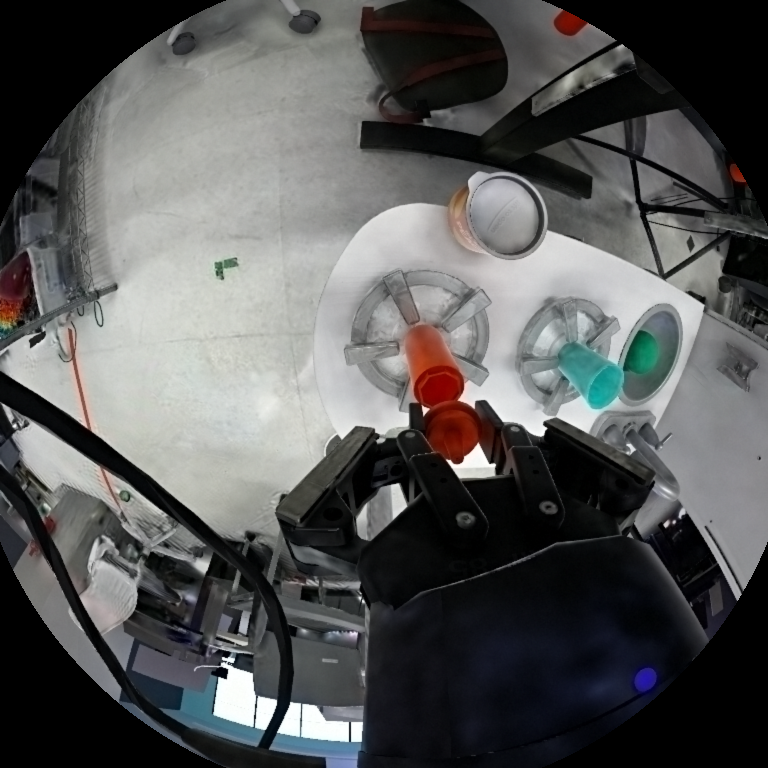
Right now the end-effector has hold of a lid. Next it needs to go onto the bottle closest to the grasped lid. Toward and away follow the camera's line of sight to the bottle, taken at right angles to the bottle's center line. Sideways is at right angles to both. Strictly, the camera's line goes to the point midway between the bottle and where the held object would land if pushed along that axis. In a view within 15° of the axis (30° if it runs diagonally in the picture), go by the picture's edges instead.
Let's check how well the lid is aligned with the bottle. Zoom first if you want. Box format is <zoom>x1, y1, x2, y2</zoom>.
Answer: <zoom>320, 330, 500, 510</zoom>
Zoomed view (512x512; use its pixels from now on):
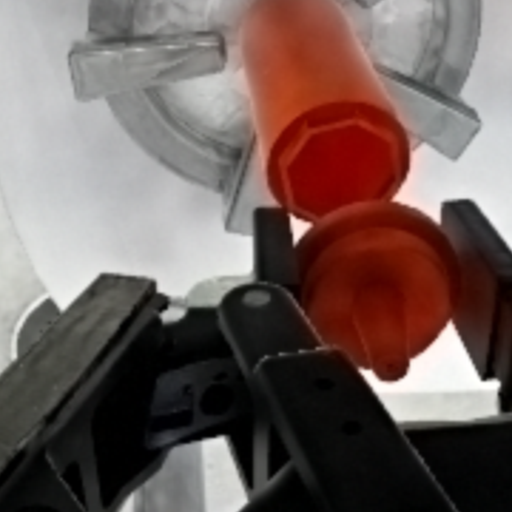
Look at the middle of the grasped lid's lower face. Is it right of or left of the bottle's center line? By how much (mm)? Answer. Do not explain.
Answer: left, 2 mm
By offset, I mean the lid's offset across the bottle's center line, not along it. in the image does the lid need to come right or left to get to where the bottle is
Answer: right
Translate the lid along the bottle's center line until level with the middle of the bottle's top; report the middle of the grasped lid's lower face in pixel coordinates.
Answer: (339, 190)
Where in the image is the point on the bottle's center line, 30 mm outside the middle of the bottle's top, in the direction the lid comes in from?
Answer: (371, 252)
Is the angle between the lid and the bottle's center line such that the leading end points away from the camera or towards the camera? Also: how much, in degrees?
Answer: away, 12°
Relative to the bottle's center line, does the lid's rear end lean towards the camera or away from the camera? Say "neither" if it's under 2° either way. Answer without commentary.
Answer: towards
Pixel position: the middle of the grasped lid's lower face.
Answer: (371, 280)
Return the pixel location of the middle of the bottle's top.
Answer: (342, 174)
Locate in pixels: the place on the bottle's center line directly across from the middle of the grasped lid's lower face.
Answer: (375, 263)
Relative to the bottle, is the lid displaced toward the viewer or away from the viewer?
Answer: Away from the viewer
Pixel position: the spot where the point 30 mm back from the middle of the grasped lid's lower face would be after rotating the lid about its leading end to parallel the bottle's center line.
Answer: (407, 388)
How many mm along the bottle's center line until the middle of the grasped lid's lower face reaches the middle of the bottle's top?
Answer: 33 mm
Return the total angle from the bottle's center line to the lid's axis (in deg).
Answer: 12°
